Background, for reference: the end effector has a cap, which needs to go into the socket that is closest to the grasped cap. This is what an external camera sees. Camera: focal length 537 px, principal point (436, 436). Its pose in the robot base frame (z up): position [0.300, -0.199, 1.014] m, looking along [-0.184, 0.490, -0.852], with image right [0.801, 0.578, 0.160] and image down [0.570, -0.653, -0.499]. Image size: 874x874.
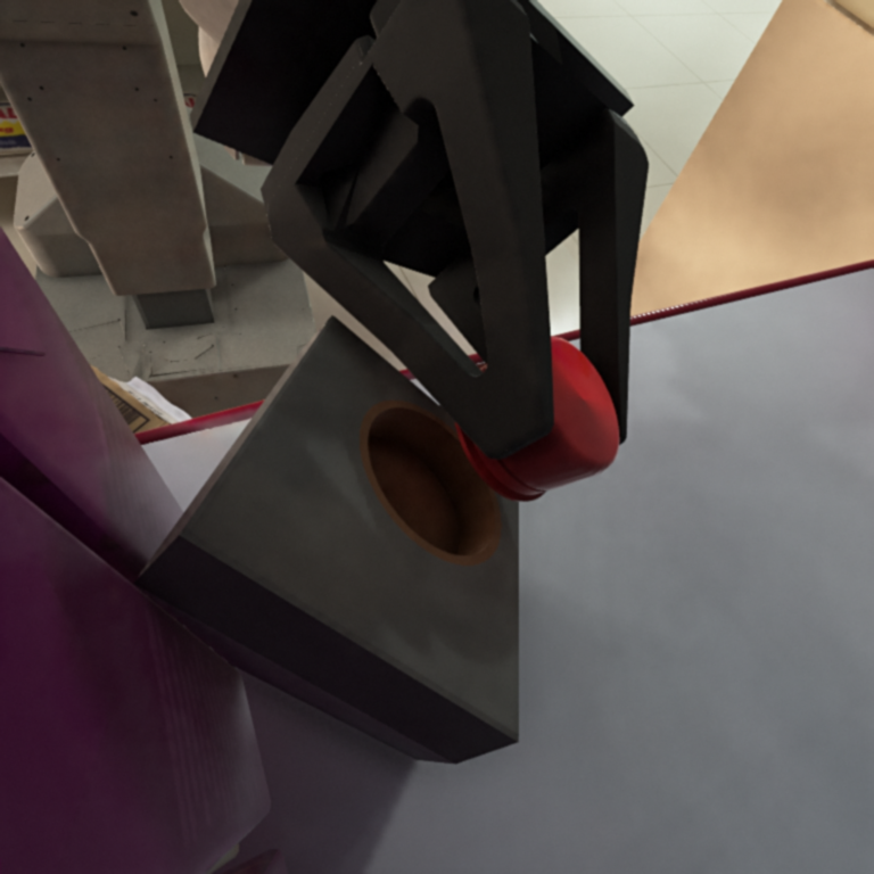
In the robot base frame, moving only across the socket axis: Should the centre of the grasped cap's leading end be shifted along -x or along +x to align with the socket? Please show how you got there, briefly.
Move toward the bottom of the picture ≈ -1.1 mm, along [0.95, -0.20, -0.25]
Move to the far side ≈ -8.2 mm, along [0.04, 0.84, -0.54]
x: -1.1 × 0.95 + -8.2 × 0.04 = -1.4 mm
=> -x

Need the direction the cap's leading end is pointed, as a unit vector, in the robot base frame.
[-0.47, -0.29, -0.83]

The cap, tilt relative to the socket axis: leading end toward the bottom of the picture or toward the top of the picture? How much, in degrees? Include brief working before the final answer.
Leading end at (503, 432)
20 mm back along its center line: (578, 398)
If it were straight, that would be at (574, 379)
The difference has a component of 17.7 px toward the bottom of the picture
At about 4.91 px/mm, that's 17.7 / 4.91 = 3.6 mm
Its rear end leans asin(3.6 / 20) = 10° that way, so its leading end points toward the top of the picture
=> Up, 10°

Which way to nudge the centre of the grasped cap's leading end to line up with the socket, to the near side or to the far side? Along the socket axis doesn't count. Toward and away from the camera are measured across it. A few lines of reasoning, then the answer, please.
Leading end at (503, 432), socket at (436, 477)
Gap along the axis ≈ 16.4 mm
Pushed straight in, it lands at (453, 470)
Its miss has a component of 18.4 px to the far side
Scale that way ≈ 2.24 px/mm
Offset = 18.4 / 2.24 = 8.2 mm
=> Near side

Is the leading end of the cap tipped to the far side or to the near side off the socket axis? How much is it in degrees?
Far side, 11°

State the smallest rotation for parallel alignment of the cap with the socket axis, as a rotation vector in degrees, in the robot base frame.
[-10, -7, 8]

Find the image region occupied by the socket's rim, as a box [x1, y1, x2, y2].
[368, 408, 494, 555]

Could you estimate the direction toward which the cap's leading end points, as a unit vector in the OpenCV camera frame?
[-0.68, 0.34, 0.65]
